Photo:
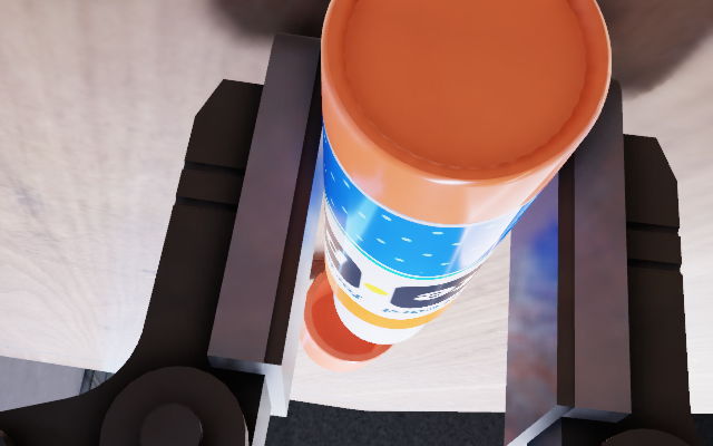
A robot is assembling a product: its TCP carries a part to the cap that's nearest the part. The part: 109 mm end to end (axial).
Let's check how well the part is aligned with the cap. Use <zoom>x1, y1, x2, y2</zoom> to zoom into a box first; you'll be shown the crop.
<zoom>280, 180, 530, 430</zoom>
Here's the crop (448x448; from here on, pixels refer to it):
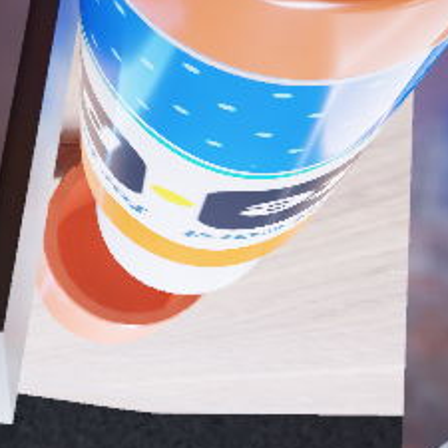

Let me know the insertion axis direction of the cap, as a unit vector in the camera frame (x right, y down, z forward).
[-0.11, 0.24, 0.97]

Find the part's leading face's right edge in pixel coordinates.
(277, 204)

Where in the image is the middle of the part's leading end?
(186, 203)

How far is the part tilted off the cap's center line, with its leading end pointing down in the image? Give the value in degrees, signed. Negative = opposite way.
+2

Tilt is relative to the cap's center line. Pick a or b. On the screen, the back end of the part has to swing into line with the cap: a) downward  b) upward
a

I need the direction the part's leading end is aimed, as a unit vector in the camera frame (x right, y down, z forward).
[-0.03, 0.26, 0.96]

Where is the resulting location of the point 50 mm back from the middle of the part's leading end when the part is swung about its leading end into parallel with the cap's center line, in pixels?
(269, 108)

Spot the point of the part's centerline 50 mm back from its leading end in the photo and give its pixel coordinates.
(224, 91)

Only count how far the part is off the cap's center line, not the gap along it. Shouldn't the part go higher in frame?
Yes

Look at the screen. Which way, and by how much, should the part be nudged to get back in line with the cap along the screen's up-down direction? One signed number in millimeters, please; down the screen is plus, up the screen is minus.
-1.4 mm

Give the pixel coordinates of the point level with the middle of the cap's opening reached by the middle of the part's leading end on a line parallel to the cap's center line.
(151, 244)

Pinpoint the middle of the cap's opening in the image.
(134, 234)

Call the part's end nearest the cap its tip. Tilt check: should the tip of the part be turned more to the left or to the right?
left

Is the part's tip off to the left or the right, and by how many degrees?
The right, 4°
